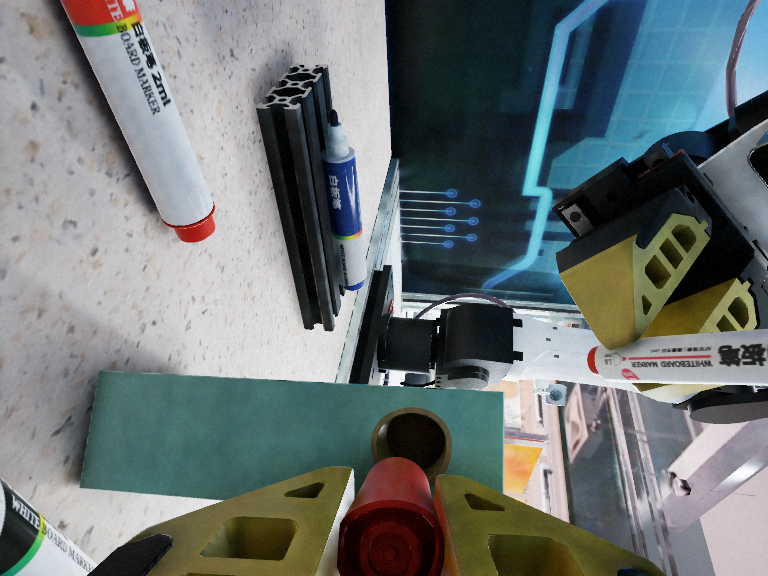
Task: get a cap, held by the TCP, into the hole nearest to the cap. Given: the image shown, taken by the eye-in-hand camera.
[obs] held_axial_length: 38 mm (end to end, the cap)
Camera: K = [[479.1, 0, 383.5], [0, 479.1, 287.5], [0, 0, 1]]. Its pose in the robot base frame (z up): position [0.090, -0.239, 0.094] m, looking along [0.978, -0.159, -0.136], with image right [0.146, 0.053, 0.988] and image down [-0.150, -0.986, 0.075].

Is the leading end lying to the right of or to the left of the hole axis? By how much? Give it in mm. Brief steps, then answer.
Leading end at (396, 490), hole at (411, 448)
Gap along the axis ≈ 5.1 mm
Pushed straight in, it lands at (398, 486)
Its miss has a component of 13.1 px to the left
Scale that way ≈ 4.09 px/mm
Offset = 13.1 / 4.09 = 3.2 mm
So: left, 3.2 mm
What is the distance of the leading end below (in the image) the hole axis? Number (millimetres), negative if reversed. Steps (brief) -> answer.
Leading end at (396, 490), hole at (411, 448)
Gap along the axis ≈ 5.1 mm
Pushed straight in, it lands at (398, 486)
Its miss has a component of 38.8 px toward the bottom of the picture
Scale that way ≈ 4.33 px/mm
Offset = 38.8 / 4.33 = 9.0 mm
So: +9.0
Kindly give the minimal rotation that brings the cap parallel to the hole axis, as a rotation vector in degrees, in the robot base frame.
[-1, -4, -3]
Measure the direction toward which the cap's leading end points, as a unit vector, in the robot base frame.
[0.95, -0.30, -0.07]
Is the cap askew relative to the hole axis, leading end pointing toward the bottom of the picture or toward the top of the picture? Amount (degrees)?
up, 3°
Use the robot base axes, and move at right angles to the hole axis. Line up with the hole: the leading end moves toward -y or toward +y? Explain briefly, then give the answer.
Move to the right ≈ 3.2 mm, along [0.04, 0.09, 0.99]
Move toward the bottom of the picture ≈ -9.0 mm, along [-0.35, -0.93, 0.10]
y: 3.2 × 0.09 + -9.0 × -0.93 = 8.7 mm
So: +y
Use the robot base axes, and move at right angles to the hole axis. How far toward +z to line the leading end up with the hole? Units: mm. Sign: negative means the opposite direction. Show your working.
Move to the right ≈ 3.2 mm, along [0.04, 0.09, 0.99]
Move toward the bottom of the picture ≈ -9.0 mm, along [-0.35, -0.93, 0.10]
z: 3.2 × 0.99 + -9.0 × 0.1 = 2.3 mm
So: +2.3
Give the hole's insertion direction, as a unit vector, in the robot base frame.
[0.94, -0.35, 0.00]
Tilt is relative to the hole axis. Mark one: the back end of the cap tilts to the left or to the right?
right
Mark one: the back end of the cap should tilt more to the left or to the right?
left
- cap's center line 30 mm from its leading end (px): (391, 538)
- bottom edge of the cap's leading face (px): (396, 526)
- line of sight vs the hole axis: 8°
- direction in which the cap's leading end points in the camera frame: [0.05, 0.15, 0.99]
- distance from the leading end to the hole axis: 9.5 mm
